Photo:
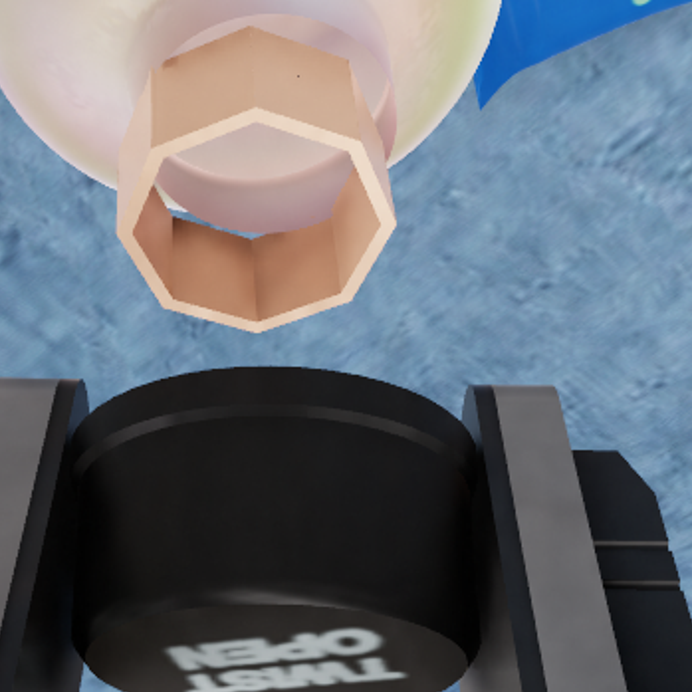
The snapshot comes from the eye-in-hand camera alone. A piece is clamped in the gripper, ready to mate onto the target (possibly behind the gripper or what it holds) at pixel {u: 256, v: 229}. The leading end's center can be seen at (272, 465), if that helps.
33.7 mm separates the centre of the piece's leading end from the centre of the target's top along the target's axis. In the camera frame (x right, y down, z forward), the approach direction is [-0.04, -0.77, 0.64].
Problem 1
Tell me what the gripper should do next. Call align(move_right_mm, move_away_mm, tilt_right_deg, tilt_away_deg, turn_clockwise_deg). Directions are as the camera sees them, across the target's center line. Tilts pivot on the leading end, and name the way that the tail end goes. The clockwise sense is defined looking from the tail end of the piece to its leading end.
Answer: align(0.1, 2.9, 4, -16, 0)
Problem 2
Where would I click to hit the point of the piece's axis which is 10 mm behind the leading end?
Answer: (270, 581)
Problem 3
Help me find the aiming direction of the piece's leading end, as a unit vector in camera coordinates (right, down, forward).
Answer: [0.02, -0.92, 0.39]
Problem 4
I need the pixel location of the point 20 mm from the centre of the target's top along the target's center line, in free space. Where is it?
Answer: (266, 372)
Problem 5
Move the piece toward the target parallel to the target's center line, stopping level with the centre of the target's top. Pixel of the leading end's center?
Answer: (254, 205)
